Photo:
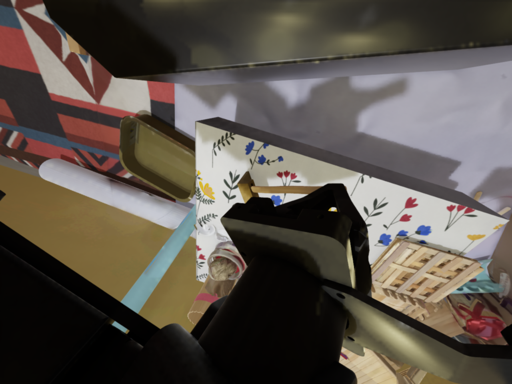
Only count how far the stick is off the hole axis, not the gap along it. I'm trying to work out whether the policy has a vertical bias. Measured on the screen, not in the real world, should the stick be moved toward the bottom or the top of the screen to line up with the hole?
Top
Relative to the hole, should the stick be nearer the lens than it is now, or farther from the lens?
Farther
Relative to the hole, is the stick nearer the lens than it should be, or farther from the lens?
Nearer
